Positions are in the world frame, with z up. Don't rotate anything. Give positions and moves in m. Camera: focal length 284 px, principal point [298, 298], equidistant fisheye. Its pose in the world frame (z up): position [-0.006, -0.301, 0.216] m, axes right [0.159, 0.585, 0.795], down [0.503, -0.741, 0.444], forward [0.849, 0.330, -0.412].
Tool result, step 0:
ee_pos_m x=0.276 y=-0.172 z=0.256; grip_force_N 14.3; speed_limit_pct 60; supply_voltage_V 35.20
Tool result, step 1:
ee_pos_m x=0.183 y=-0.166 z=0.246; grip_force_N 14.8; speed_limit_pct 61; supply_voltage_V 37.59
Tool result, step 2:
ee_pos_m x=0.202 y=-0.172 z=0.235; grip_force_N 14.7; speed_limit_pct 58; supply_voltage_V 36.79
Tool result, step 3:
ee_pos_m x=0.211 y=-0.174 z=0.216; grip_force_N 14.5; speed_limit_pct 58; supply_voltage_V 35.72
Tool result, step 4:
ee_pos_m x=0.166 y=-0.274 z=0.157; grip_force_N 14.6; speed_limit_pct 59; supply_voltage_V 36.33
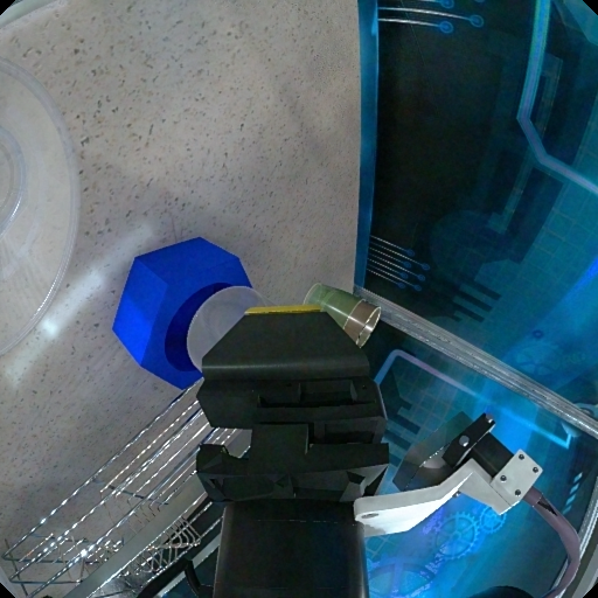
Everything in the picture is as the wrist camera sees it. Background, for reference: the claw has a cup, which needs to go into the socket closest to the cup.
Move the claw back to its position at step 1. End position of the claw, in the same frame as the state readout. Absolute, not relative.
x=0.183 y=-0.166 z=0.246
